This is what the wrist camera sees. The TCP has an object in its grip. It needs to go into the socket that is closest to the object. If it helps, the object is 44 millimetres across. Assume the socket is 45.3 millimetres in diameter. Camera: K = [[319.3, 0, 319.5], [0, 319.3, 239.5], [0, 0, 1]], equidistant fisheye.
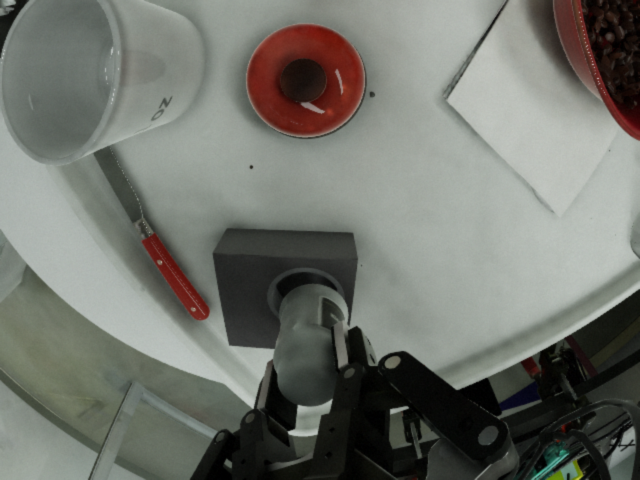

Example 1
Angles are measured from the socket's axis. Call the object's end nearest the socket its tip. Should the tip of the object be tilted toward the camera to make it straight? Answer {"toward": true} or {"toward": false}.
{"toward": true}
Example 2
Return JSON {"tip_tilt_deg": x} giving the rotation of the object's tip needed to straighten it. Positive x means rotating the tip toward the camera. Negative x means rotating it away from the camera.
{"tip_tilt_deg": 12}
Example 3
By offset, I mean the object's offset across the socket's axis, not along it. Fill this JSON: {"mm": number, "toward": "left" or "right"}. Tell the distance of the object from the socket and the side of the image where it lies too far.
{"mm": 6, "toward": "right"}
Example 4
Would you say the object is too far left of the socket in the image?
No
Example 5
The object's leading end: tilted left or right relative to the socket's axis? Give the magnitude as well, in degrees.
1° right
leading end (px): [313, 314]
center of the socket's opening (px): [305, 300]
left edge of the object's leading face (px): [279, 311]
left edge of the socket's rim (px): [272, 298]
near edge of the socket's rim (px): [307, 272]
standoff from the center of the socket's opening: 11 mm
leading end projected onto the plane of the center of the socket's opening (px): [314, 303]
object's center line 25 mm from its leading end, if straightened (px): [312, 342]
